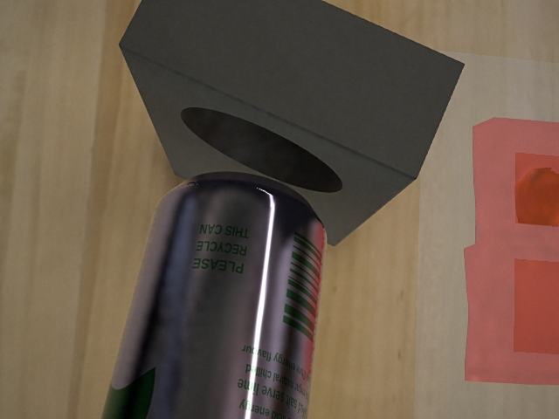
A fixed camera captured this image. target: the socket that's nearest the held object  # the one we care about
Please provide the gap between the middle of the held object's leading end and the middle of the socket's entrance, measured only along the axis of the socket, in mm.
19
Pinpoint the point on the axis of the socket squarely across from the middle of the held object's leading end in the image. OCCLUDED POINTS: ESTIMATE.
(235, 206)
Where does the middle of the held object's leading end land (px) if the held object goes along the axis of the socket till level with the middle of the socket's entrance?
(268, 157)
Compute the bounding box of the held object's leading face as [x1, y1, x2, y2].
[170, 169, 317, 246]
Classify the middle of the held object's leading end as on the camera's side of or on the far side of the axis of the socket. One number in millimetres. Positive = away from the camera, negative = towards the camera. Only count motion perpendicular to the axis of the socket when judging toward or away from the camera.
1
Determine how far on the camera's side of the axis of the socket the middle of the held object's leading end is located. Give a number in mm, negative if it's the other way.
-1
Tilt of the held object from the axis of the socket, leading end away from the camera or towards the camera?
Away
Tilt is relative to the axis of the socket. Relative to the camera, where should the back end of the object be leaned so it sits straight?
Away from the camera
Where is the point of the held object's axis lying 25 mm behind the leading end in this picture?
(230, 285)
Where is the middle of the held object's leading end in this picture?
(243, 211)
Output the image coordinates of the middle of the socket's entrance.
(261, 152)
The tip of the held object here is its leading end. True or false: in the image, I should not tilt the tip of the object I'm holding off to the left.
True
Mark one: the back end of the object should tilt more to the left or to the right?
left
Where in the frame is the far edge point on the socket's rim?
(253, 169)
